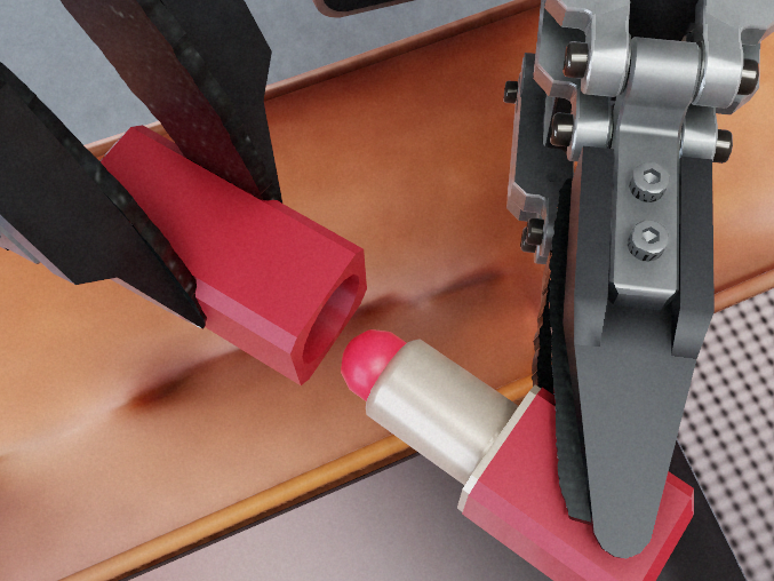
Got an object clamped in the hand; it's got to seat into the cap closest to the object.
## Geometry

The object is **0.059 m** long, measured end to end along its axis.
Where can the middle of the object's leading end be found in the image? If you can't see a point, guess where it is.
(349,346)

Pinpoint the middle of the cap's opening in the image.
(331,319)

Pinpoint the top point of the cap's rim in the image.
(357,274)

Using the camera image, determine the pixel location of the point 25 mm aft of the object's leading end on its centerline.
(471,431)

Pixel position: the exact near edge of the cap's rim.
(319,311)

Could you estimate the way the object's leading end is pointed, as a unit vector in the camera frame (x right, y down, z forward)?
[-0.81, -0.53, 0.25]

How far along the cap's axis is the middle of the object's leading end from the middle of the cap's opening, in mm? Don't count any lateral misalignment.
3.3 mm

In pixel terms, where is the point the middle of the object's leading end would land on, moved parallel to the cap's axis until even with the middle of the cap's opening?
(333,337)

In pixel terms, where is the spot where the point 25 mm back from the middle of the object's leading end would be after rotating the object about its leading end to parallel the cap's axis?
(478,422)

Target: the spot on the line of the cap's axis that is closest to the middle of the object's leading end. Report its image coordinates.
(348,329)

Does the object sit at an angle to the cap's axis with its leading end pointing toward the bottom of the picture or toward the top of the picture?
Up

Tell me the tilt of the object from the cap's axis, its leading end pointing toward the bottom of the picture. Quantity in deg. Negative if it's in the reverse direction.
-4

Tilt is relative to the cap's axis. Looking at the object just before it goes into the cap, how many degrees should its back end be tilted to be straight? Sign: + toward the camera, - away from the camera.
-2°

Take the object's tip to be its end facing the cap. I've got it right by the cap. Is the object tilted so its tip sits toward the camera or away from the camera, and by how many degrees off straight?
Tip away from the camera, 2°

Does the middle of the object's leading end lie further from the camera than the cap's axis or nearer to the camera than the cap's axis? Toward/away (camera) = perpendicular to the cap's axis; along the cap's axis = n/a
Further

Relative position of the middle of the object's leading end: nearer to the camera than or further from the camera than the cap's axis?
Further
